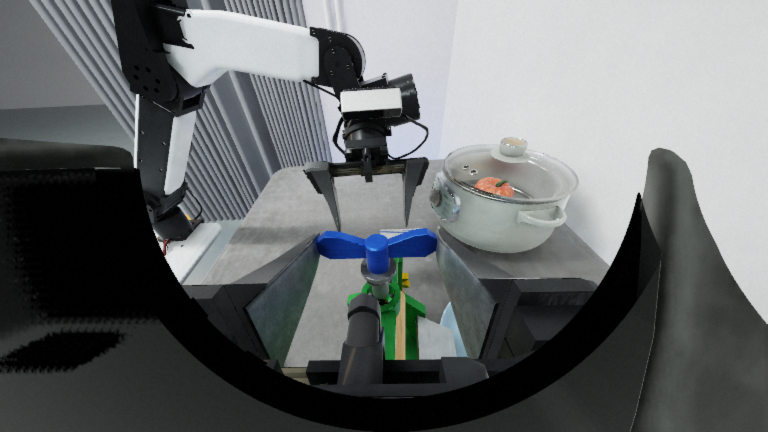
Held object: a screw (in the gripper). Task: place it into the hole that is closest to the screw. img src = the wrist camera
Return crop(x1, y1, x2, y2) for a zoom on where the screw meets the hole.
crop(330, 240, 430, 340)
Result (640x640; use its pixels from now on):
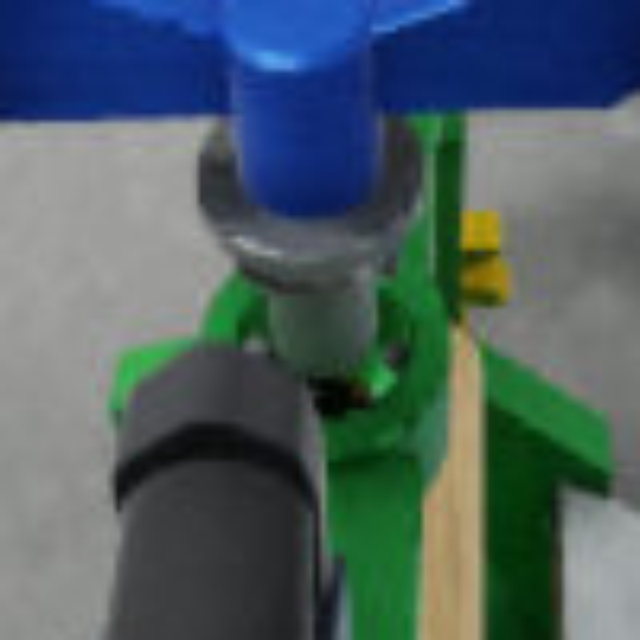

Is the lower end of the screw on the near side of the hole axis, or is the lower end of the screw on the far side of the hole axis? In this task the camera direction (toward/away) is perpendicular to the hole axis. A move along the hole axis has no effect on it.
near side

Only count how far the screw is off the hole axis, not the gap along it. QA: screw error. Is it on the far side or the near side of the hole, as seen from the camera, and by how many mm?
Near side, 2.0 mm

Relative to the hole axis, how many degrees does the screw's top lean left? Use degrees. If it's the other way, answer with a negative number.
0

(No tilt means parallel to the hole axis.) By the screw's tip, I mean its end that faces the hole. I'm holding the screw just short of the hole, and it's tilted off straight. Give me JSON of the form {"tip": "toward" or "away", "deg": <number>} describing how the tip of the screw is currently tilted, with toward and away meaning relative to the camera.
{"tip": "toward", "deg": 2}

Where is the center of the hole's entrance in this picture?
(325, 336)

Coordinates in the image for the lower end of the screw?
(324, 338)

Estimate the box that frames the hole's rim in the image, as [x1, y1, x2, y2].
[240, 264, 409, 414]

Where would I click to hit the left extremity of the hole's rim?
(239, 343)

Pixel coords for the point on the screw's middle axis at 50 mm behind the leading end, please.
(299, 25)

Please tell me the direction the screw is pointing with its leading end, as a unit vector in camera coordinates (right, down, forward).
[0.04, 0.80, 0.60]

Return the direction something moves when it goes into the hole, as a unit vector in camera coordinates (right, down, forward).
[0.03, 0.78, 0.63]

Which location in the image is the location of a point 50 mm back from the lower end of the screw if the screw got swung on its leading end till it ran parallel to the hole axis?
(303, 39)

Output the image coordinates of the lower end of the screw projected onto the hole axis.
(324, 323)
